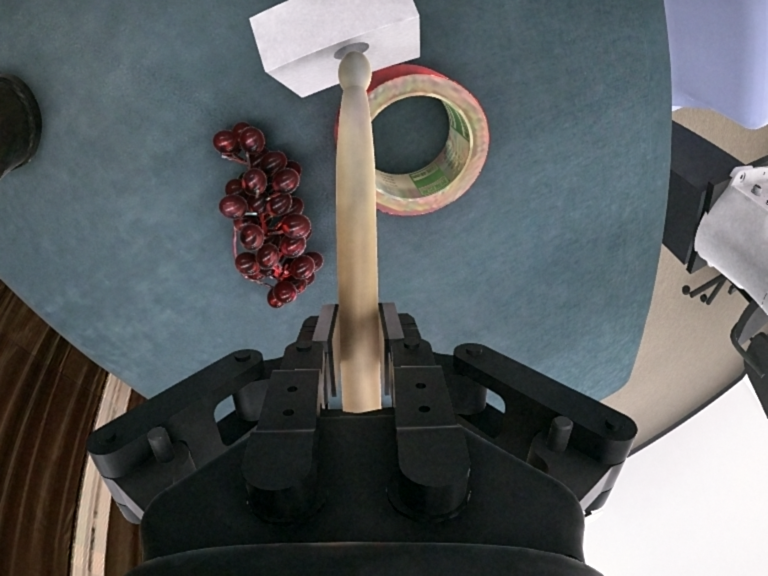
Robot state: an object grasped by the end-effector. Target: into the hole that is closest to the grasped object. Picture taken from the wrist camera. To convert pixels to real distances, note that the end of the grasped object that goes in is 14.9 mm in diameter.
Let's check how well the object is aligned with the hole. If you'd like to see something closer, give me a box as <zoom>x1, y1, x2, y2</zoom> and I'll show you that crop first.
<zoom>280, 0, 450, 170</zoom>
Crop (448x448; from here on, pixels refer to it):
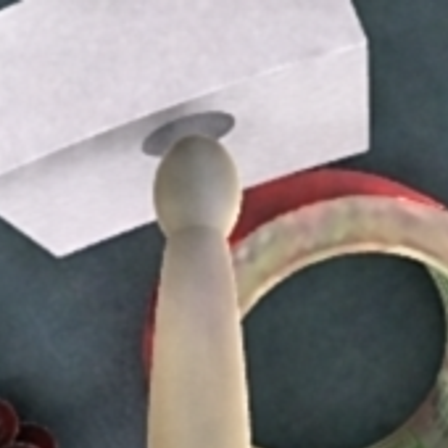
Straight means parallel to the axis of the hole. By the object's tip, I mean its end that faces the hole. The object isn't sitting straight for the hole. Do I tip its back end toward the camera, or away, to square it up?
Away
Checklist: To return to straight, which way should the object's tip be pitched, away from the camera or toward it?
The tip should be pitched 13° toward the camera.
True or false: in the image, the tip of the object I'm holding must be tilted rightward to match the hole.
False
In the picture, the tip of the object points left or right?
right
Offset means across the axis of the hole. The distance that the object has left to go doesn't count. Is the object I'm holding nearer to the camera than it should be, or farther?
It's nearer than it should be.
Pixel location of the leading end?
(197, 138)
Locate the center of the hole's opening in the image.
(188, 134)
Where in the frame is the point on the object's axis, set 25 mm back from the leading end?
(197, 260)
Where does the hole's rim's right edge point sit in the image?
(235, 119)
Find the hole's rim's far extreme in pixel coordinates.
(194, 150)
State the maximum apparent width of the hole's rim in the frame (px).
99
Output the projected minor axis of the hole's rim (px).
36
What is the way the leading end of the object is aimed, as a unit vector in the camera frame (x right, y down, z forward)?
[-0.02, -1.00, -0.03]
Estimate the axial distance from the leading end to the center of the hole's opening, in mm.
5.4
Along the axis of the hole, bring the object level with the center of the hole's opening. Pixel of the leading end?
(188, 113)
